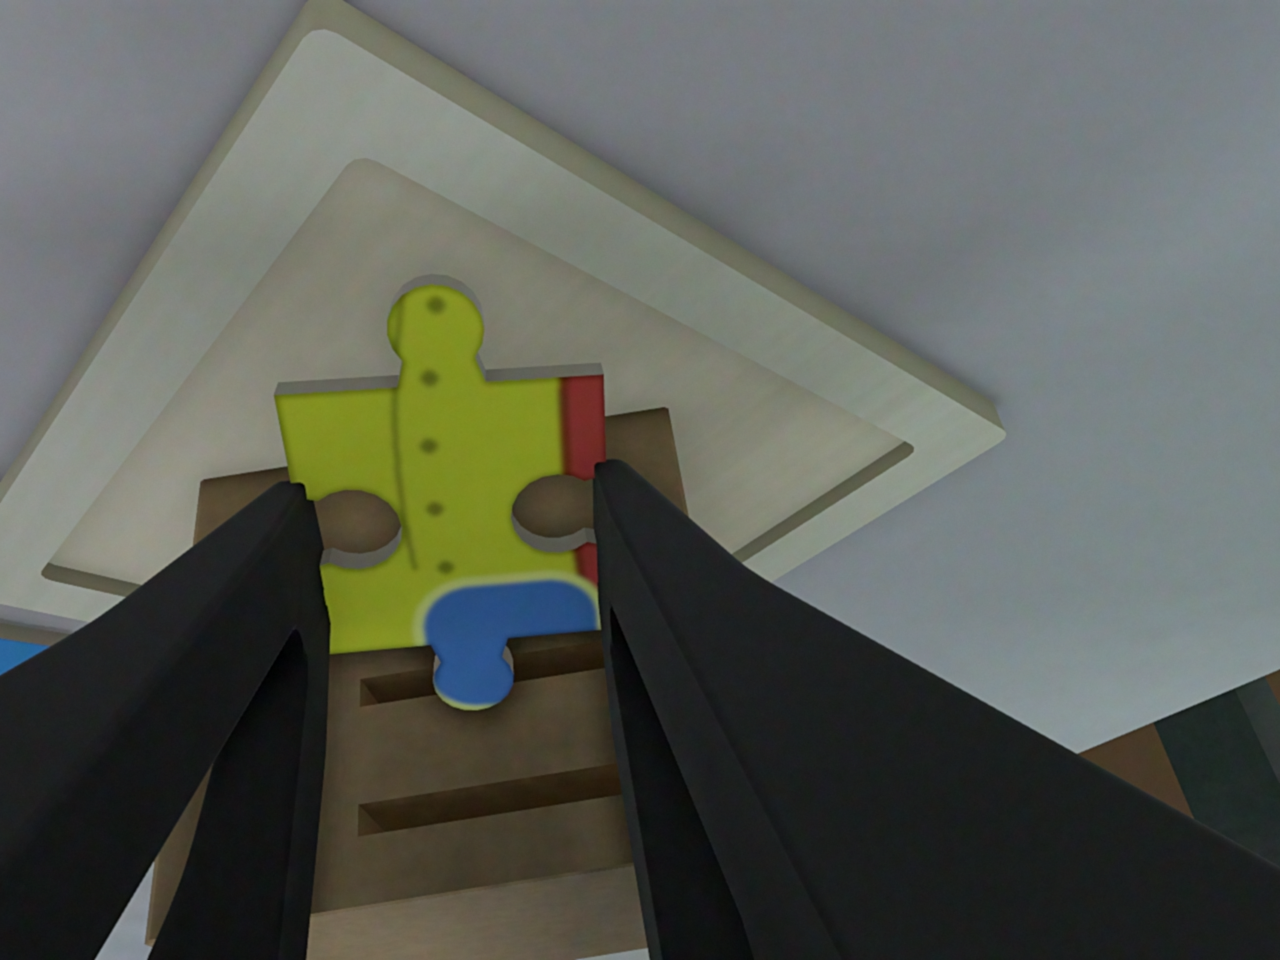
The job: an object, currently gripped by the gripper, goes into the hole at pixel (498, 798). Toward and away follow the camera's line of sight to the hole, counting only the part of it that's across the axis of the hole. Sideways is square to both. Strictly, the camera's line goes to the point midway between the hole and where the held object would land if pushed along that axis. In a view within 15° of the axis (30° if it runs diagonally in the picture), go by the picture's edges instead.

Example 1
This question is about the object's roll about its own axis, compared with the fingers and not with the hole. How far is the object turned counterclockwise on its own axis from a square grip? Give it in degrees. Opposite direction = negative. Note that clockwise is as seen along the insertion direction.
0
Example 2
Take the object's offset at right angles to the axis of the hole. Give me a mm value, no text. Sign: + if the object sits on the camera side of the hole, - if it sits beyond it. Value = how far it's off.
-9.4
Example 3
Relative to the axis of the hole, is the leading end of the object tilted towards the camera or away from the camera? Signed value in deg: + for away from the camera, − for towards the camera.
-20
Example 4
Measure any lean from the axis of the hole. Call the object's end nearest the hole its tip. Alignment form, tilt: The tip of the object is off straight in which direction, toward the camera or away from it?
The tip is off straight by 20° toward the camera.
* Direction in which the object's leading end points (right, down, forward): [0.01, 0.86, 0.51]
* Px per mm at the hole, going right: 9.9
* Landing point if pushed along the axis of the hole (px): x=482, y=712
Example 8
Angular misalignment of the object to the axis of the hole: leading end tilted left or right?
Left
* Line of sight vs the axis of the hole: 21°
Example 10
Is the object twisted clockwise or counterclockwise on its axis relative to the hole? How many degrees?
1° counterclockwise
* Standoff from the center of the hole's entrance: 3.0 mm
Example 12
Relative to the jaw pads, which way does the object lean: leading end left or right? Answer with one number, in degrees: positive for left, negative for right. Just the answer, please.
0
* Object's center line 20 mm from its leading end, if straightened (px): x=431, y=617
